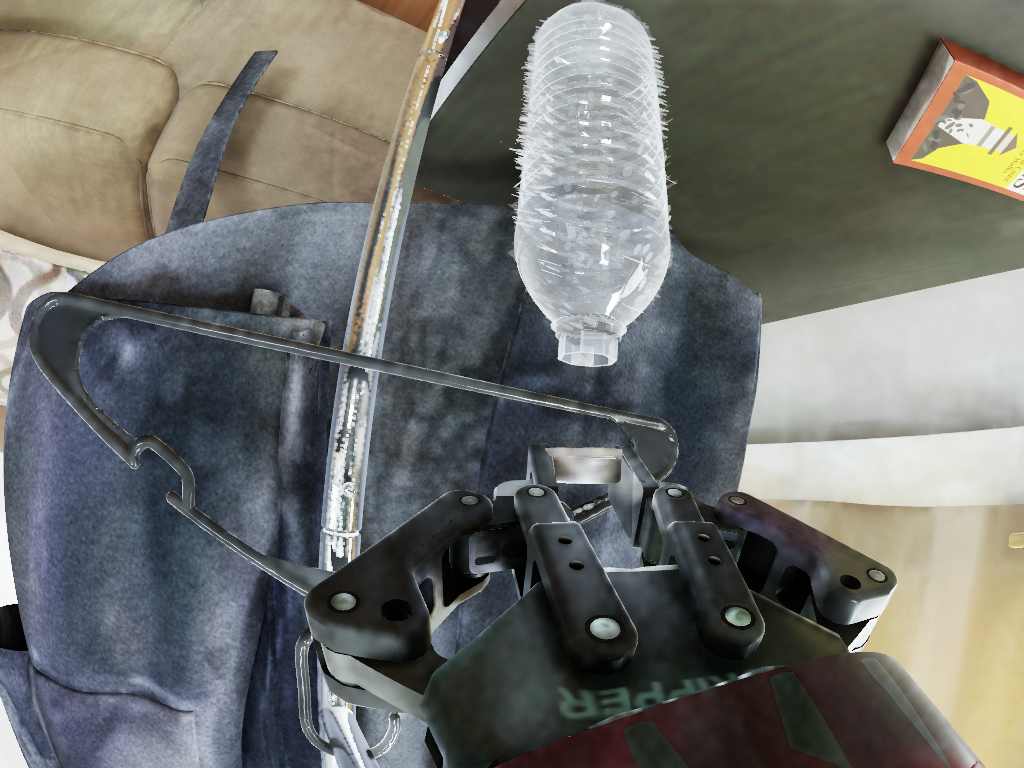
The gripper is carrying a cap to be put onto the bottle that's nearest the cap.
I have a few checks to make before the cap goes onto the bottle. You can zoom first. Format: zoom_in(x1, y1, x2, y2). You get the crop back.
zoom_in(460, 280, 700, 520)
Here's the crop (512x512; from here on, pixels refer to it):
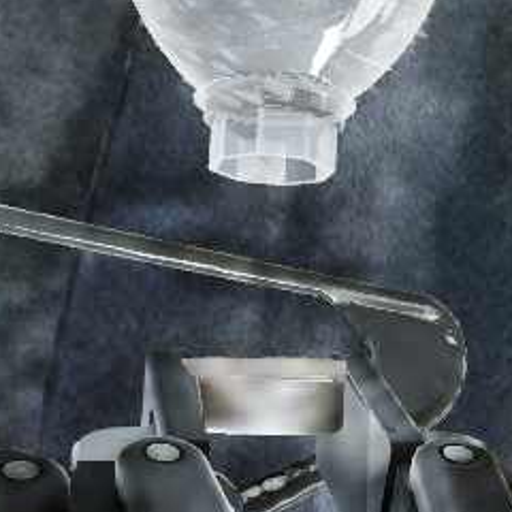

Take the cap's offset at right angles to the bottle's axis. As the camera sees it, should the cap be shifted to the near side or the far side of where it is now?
the far side

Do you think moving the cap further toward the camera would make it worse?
Yes

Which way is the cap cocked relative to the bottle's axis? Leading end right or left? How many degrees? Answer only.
left, 3.5°

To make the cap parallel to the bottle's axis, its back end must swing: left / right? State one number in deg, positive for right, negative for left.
-3.5

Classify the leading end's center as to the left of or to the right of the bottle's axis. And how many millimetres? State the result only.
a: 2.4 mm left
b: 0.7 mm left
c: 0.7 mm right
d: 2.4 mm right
c

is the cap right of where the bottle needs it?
yes

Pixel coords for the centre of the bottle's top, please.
(271, 169)

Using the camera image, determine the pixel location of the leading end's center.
(262, 361)

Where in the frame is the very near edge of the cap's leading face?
(262, 357)

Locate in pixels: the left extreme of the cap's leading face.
(178, 360)

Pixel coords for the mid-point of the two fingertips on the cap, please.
(252, 402)

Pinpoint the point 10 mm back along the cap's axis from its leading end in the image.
(261, 420)

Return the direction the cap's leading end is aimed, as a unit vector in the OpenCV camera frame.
[0.03, -0.98, 0.19]

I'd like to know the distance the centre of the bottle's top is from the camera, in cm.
17.5 cm

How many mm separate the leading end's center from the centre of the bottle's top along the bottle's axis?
34.3 mm

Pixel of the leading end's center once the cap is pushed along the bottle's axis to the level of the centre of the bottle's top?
(275, 163)

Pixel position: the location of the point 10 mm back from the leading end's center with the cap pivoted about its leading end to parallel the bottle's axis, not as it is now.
(257, 420)

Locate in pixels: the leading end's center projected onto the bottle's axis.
(258, 362)

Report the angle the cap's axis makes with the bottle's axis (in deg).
3.5°

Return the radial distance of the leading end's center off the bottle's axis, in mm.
4.5 mm
